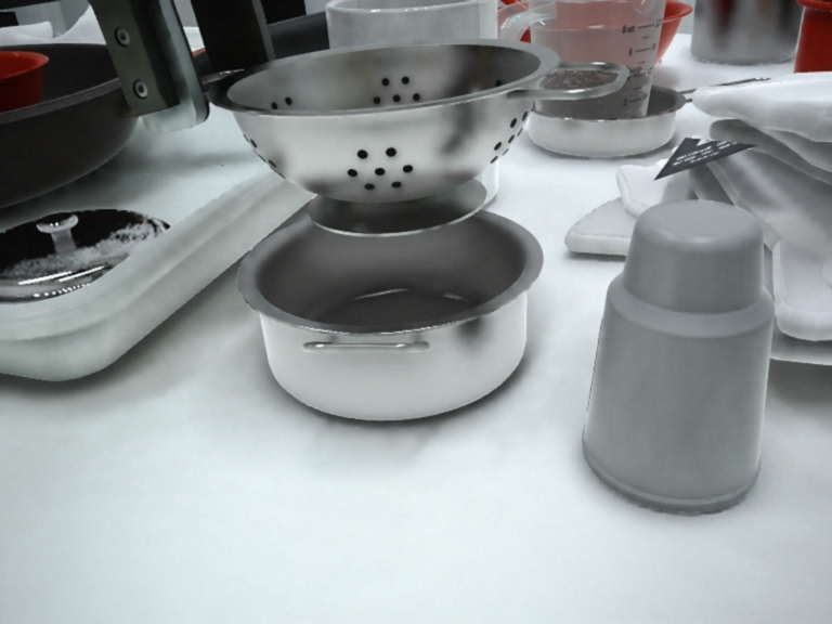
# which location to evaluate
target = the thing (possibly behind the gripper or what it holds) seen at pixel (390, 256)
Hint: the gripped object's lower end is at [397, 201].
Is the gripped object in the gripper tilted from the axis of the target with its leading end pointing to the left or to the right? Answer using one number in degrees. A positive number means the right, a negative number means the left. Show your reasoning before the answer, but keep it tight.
Leading end at [397, 201]
30 mm back along its center line: [387, 105]
If it were straight, that would be at [389, 105]
The difference has a component of 2.4 px to the left
At about 3.39 px/mm, that's 2.4 / 3.39 = 0.7 mm
Its rear end leans asin(0.7 / 30) = 1° that way, so its leading end points to the right
So: 1
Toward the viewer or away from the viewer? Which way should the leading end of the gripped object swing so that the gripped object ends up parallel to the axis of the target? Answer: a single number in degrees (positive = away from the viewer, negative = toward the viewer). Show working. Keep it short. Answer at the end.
Leading end at [397, 201]
30 mm back along its center line: [387, 105]
If it were straight, that would be at [389, 105]
The difference has a component of 0.2 px away from the viewer
At about 0.8 px/mm, that's 0.2 / 0.8 = 0.2 mm
Its rear end leans asin(0.2 / 30) = 0° that way
So: 0
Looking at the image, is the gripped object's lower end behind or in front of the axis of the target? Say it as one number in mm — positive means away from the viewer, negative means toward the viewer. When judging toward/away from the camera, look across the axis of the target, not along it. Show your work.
Leading end at [397, 201], target at [390, 256]
Gap along the axis ≈ 20.0 mm
Pushed straight in, it lands at [401, 259]
Its miss has a component of 3.8 px toward the viewer
Scale that way ≈ 1.27 px/mm
Offset = 3.8 / 1.27 = 3.0 mm
So: -3.0
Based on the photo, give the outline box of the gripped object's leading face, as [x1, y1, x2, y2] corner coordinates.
[308, 172, 486, 236]
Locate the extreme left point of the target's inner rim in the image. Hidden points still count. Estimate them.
[252, 267]
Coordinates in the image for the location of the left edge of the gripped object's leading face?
[307, 210]
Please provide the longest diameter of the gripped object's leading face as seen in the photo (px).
179 px
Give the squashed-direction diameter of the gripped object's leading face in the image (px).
62 px
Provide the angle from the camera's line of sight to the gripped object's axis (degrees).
70°
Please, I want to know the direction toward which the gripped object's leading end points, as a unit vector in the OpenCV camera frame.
[0.08, 0.88, 0.48]
